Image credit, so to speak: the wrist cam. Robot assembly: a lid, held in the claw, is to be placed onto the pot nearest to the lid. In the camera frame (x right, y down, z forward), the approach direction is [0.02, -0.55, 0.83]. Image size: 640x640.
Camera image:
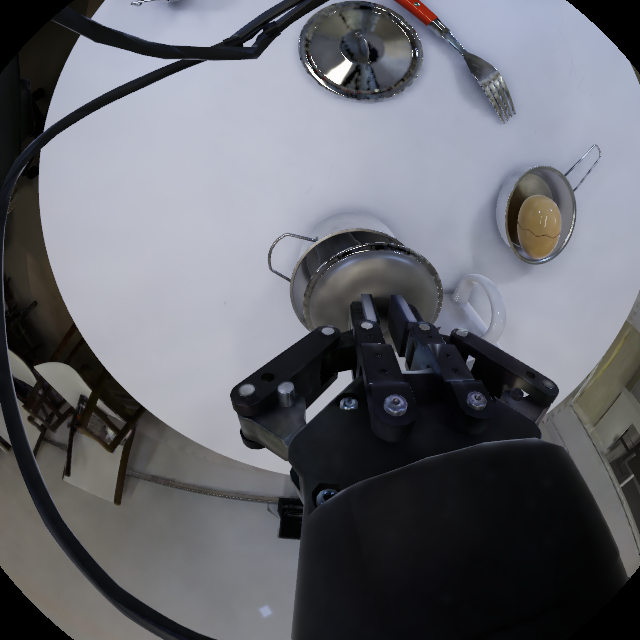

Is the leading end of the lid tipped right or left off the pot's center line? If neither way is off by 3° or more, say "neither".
neither

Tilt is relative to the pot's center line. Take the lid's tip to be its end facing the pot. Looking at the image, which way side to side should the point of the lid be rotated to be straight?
Left

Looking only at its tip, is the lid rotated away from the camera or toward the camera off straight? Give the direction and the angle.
Toward the camera, 6.2°

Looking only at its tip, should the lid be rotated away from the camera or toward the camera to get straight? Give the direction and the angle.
Away from the camera, 6.2°

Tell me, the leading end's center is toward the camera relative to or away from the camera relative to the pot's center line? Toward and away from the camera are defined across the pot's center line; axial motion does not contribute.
away

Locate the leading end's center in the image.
(374,308)

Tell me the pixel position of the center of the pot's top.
(357,294)

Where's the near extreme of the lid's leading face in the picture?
(359,244)

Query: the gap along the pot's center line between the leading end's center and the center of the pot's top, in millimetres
13.2

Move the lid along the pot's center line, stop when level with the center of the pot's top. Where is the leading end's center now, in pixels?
(371,298)
